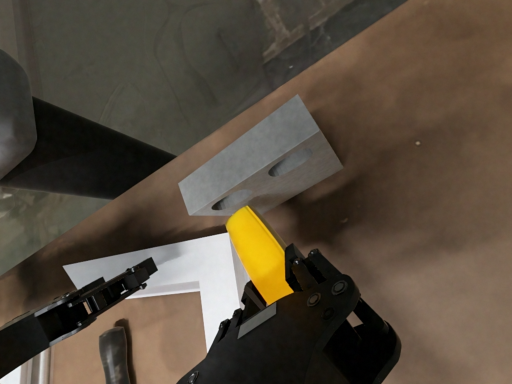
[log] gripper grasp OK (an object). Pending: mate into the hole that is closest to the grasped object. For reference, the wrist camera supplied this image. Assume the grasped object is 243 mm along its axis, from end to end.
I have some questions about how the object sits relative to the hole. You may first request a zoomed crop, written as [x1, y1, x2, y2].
[170, 140, 360, 330]
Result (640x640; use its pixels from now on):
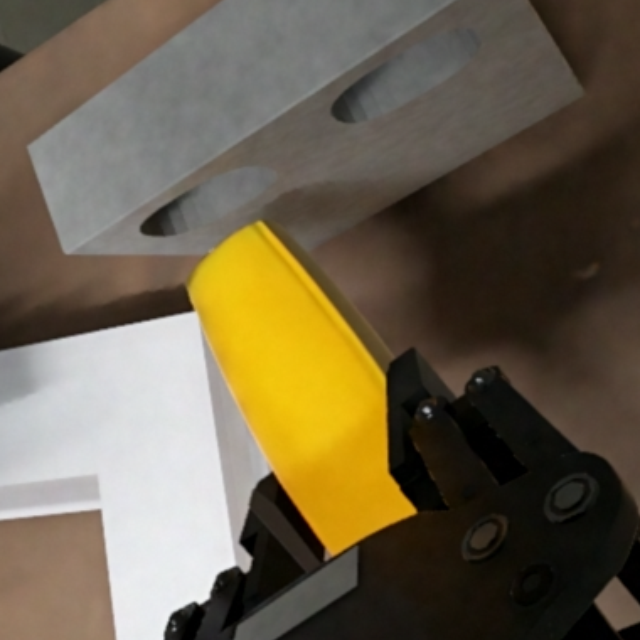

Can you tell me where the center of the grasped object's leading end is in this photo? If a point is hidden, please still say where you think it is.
(227, 246)

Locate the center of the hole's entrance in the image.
(209, 203)

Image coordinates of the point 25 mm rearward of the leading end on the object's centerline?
(286, 337)

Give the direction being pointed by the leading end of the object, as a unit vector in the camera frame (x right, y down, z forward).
[-0.53, -0.74, 0.41]

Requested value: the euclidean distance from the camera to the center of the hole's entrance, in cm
17.3 cm

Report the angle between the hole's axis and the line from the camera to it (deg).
72.1

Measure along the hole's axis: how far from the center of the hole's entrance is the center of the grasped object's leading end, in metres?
0.0094 m

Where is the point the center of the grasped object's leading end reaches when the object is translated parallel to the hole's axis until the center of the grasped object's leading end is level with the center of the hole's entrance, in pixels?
(211, 209)

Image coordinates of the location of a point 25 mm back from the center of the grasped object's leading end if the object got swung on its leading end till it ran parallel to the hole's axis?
(270, 349)

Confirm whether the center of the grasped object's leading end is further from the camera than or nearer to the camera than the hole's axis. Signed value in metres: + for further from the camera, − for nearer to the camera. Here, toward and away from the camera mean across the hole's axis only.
0.0054

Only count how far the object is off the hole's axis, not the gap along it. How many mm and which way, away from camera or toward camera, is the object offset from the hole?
5.4 mm away from the camera.

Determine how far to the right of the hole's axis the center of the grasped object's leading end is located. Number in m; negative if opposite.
0.0000

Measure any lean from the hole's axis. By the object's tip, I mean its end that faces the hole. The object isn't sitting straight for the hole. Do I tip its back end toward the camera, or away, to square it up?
Away

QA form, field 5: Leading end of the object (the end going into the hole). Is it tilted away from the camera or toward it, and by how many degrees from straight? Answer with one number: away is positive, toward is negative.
8.6°

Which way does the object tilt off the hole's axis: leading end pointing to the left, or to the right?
left

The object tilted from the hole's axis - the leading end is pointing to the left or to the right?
left
